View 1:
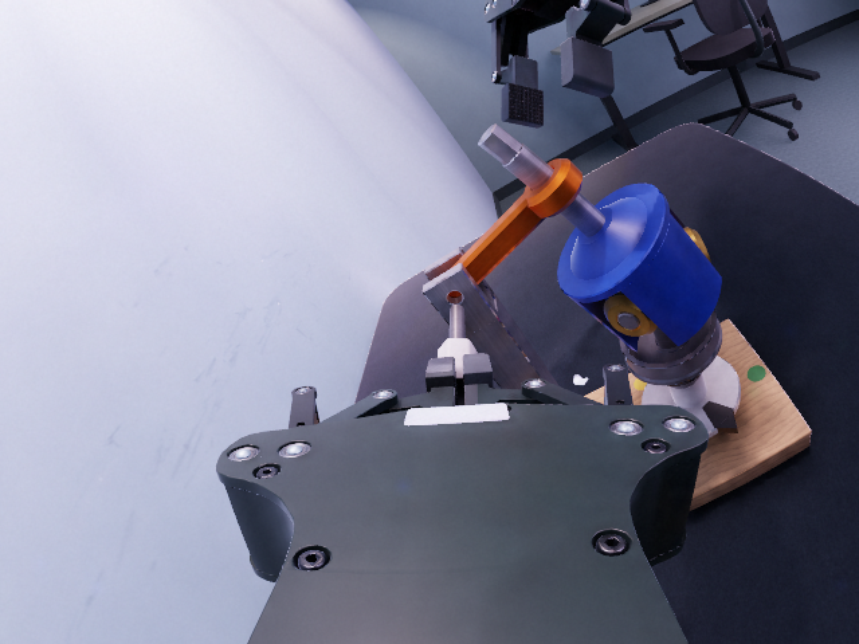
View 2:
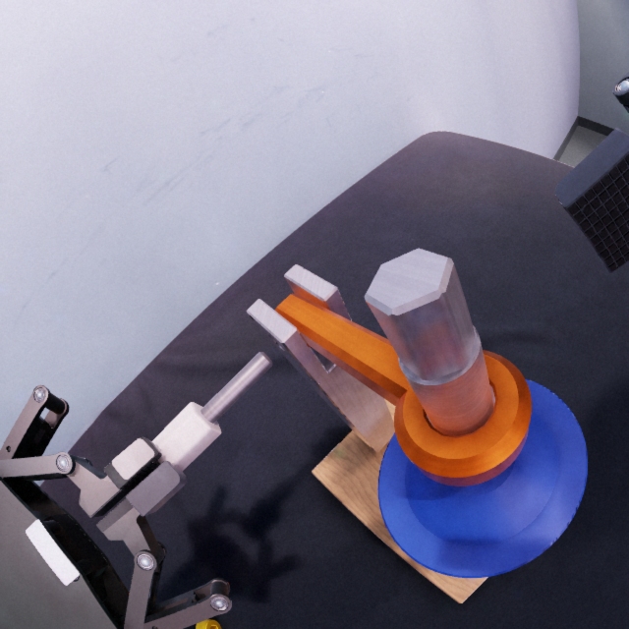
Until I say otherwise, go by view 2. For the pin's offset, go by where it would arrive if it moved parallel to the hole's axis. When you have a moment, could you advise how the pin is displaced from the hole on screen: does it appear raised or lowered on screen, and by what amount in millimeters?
Lowered, 1 mm
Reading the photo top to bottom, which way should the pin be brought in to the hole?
Toward the top
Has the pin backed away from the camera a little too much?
Yes
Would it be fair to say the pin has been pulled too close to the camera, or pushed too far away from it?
pushed
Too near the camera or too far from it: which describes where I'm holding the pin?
Too far from it.
